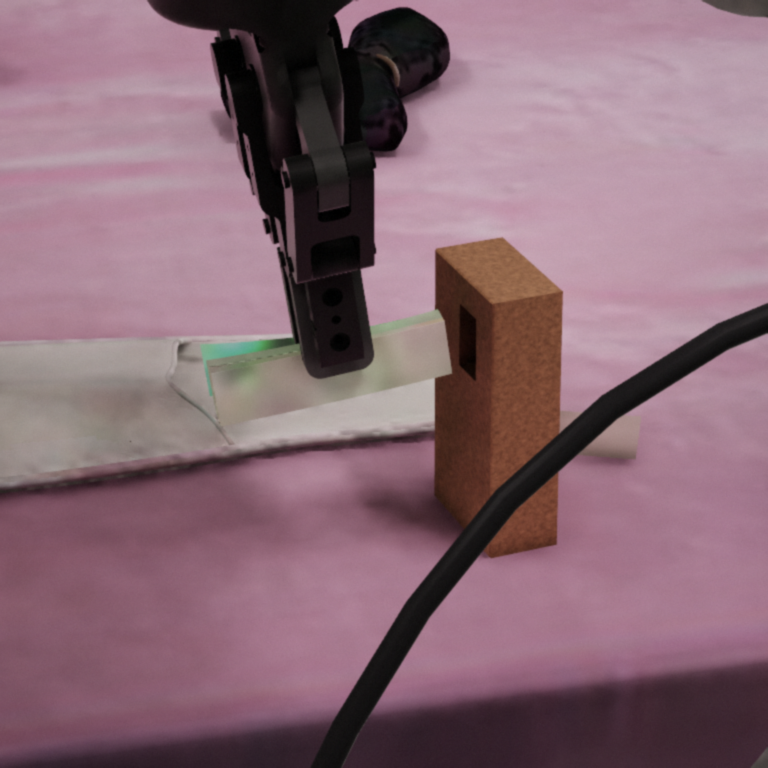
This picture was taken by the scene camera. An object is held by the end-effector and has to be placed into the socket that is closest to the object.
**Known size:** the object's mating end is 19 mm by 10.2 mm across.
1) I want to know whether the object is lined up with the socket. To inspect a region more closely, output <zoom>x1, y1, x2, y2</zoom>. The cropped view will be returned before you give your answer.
<zoom>220, 140, 550, 470</zoom>
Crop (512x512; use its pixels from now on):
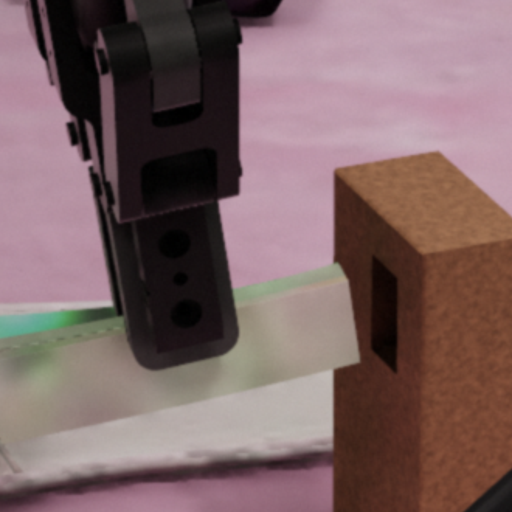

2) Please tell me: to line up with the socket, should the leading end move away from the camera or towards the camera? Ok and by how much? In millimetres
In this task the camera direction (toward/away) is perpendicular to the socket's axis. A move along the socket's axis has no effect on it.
Towards, 1 mm

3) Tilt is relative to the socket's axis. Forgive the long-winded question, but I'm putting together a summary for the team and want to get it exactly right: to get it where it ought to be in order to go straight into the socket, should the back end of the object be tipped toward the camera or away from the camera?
Toward

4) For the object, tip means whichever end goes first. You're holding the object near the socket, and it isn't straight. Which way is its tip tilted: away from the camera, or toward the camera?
toward

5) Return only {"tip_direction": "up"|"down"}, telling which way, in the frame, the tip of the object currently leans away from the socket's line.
{"tip_direction": "up"}

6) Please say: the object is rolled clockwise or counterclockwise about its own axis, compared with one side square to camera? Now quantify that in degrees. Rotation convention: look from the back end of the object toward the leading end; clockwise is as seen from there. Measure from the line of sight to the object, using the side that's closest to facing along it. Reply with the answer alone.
Clockwise, 26.7°

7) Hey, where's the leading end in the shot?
(349, 312)

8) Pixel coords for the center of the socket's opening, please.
(384, 313)

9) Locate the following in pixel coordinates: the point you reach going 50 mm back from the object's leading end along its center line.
(113, 364)

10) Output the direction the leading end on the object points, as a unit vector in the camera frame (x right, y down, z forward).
[0.97, -0.21, 0.11]

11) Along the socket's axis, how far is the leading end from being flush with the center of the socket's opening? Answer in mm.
7 mm

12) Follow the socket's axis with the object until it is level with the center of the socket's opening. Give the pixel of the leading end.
(381, 306)

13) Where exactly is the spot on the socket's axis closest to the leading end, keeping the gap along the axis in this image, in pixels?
(351, 319)
